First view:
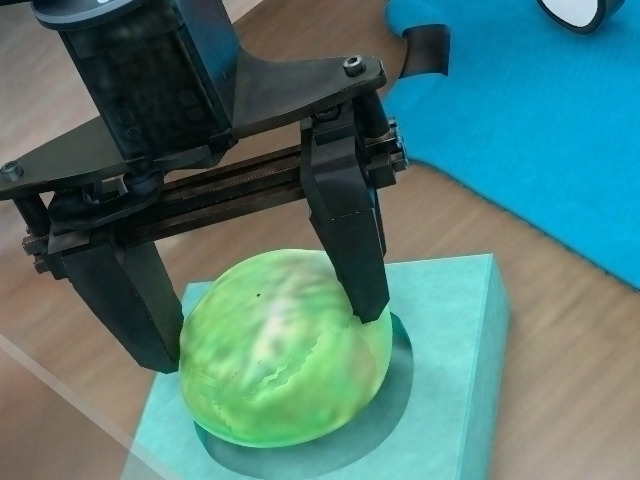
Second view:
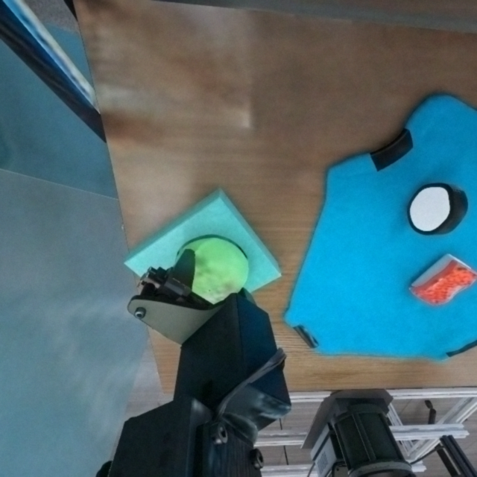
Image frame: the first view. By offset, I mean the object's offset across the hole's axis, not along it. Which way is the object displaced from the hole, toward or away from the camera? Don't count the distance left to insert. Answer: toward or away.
away
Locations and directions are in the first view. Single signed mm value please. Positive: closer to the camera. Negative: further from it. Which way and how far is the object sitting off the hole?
-3.6
